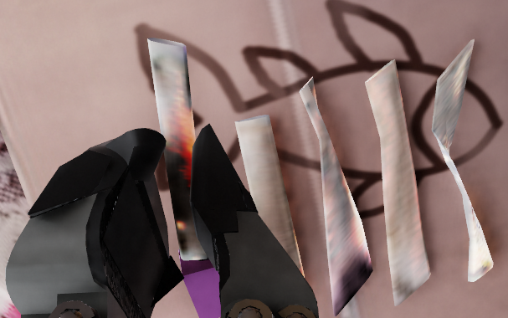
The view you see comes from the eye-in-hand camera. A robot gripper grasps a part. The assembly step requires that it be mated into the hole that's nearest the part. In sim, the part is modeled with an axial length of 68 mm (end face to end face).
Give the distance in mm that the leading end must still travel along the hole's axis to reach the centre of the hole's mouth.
2 mm
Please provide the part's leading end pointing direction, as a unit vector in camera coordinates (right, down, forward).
[0.08, 0.80, 0.60]
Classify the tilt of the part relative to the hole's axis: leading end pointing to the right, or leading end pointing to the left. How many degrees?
10 degrees left
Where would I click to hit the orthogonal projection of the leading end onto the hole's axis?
(208, 251)
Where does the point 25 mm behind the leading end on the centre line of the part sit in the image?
(187, 190)
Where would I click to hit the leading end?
(195, 258)
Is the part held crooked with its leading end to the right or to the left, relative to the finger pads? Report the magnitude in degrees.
1 degree left
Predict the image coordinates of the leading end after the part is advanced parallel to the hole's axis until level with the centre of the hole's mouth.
(196, 262)
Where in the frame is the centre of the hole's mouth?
(209, 255)
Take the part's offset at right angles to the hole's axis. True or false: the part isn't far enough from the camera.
True
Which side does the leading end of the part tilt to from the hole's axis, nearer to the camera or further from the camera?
nearer
